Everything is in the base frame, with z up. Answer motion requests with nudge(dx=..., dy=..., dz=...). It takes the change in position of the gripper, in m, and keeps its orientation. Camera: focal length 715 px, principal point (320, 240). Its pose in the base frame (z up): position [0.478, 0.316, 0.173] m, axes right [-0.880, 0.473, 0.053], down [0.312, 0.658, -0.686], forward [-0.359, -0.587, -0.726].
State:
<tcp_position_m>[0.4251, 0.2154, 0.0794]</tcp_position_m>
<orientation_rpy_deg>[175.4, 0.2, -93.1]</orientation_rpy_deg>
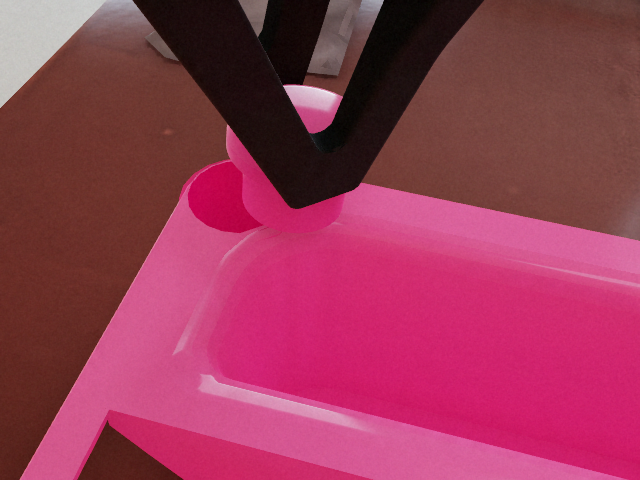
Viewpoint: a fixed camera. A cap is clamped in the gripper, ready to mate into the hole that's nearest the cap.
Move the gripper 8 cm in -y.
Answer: nudge(dx=0.0000, dy=-0.0800, dz=0.0000)
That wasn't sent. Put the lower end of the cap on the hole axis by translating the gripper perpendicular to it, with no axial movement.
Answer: nudge(dx=0.0079, dy=-0.0103, dz=0.0000)
